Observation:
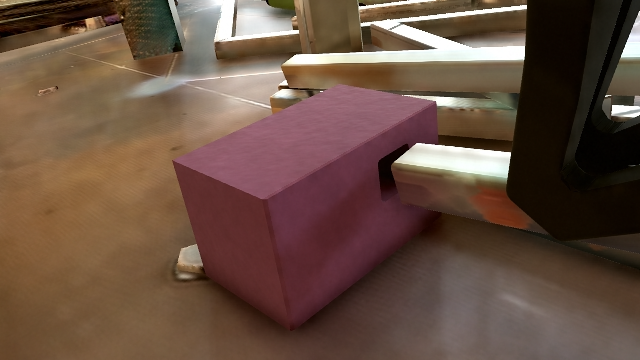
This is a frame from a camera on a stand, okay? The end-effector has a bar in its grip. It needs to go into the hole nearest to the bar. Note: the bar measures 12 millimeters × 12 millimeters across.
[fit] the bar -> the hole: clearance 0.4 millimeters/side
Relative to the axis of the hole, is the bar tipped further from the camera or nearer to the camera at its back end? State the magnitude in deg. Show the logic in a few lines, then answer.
If it were straight, the bar would be seen about 56° from end-on
It's seen about 52° from end-on
Its back end leans 56 - 52 = 4° nearer to the camera, so its leading end points further from the camera
Answer: Nearer, 4°
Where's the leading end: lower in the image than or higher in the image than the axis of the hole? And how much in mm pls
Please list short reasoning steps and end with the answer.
Leading end at (410, 173), hole at (395, 172)
Gap along the axis ≈ 6.4 mm
Pushed straight in, it lands at (391, 167)
Its miss has a component of 3.6 px toward the top of the picture
Scale that way ≈ 3.8 px/mm
Offset = 3.6 / 3.8 = 0.9 mm
Answer: Higher, 0.9 mm
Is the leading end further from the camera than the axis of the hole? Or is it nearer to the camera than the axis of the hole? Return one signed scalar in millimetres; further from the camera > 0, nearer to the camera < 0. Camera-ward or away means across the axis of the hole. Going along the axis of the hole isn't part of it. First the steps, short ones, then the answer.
Leading end at (410, 173), hole at (395, 172)
Gap along the axis ≈ 6.4 mm
Pushed straight in, it lands at (391, 167)
Its miss has a component of 5.5 px nearer to the camera
Scale that way ≈ 2.24 px/mm
Offset = 5.5 / 2.24 = 2.5 mm
Answer: -2.5
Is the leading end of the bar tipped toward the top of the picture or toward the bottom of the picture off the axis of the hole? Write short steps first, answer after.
Leading end at (410, 173)
20 mm back along its center line: (479, 184)
If it were straight, that would be at (480, 194)
The difference has a component of 9.3 px toward the top of the picture
At about 4.4 px/mm, that's 9.3 / 4.4 = 2.1 mm
Its back end leans asin(2.1 / 20) = 6° that way, so its leading end points toward the bottom of the picture
Answer: Down
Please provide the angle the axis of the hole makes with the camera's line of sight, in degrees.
54°
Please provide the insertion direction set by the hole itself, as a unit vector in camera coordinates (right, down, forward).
[-0.69, -0.25, 0.68]
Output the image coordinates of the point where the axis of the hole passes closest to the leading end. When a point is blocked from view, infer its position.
(414, 178)
